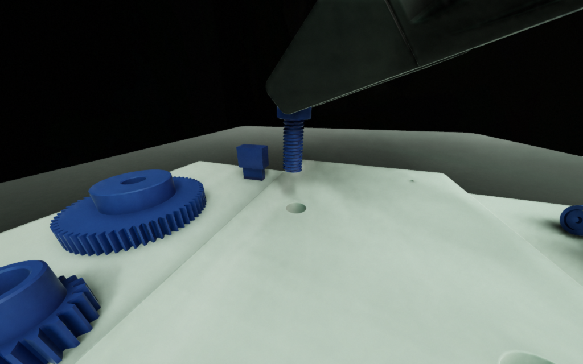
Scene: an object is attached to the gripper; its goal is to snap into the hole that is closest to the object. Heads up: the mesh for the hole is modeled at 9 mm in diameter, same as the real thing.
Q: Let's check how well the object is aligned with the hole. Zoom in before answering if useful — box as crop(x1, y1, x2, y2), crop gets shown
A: crop(240, 90, 400, 250)
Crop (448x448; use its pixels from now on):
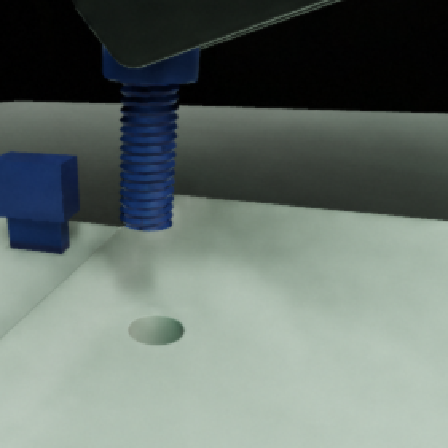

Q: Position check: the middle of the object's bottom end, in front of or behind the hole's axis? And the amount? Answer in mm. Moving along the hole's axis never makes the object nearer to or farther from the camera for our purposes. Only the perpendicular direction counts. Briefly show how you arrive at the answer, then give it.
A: Bottom at [145, 222], hole at [156, 328]
Gap along the axis ≈ 18.7 mm
Pushed straight in, it lands at [145, 330]
Its miss has a component of 1.5 px toward the viewer
Scale that way ≈ 3.28 px/mm
Offset = 1.5 / 3.28 = 0.5 mm
Final answer: in front, 0.5 mm

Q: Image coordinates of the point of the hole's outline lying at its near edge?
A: [156, 344]

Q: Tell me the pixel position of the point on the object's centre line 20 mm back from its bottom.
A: [150, 79]

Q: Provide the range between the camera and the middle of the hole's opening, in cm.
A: 8.3 cm

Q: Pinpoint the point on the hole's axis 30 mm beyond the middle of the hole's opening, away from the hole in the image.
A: [158, 144]

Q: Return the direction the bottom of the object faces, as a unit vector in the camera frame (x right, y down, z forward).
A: [-0.03, 0.91, 0.41]

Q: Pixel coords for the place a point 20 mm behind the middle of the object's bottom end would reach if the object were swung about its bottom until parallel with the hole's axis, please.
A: [145, 78]
